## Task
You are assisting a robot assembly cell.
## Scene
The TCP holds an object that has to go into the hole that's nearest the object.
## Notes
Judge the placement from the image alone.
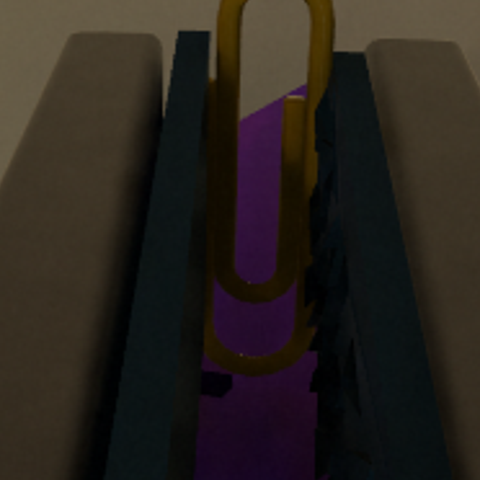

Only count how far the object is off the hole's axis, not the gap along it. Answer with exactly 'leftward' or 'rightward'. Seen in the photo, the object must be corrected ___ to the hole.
leftward
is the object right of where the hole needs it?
yes
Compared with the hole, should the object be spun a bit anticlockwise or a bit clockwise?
clockwise
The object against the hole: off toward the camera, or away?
toward the camera
